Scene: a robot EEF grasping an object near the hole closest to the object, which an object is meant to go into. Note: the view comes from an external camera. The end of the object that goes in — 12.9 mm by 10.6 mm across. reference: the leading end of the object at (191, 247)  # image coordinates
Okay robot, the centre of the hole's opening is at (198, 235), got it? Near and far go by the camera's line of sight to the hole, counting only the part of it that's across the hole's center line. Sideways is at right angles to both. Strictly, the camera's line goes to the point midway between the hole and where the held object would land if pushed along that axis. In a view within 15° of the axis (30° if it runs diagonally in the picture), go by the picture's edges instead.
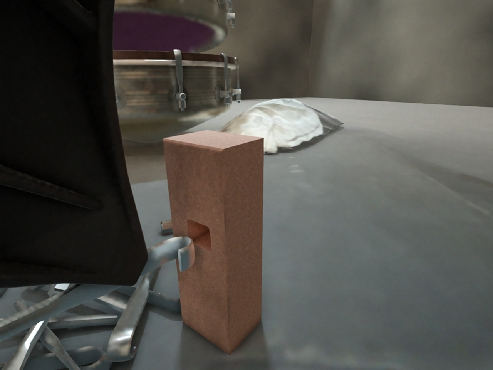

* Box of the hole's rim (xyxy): [186, 218, 211, 252]
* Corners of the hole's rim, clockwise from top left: (186, 218), (209, 227), (211, 252), (188, 241)
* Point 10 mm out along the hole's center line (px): (181, 244)
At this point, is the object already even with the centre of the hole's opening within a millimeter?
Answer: No
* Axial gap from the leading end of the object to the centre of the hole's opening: 5.5 mm
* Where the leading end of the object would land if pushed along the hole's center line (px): (200, 242)
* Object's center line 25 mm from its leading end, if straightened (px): (141, 277)
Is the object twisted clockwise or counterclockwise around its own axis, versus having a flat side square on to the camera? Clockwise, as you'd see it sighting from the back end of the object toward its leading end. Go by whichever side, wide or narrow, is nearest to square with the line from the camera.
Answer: Clockwise
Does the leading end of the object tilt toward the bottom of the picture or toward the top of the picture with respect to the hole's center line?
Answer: Down
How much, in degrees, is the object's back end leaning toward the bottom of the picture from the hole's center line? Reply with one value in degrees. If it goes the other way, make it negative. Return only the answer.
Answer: -3.8
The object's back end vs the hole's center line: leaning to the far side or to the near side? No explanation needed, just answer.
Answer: Far side
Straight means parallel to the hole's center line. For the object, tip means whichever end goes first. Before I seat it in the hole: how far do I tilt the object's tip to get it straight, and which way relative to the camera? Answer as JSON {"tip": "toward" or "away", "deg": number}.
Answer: {"tip": "away", "deg": 1.8}
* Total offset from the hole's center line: 3.5 mm
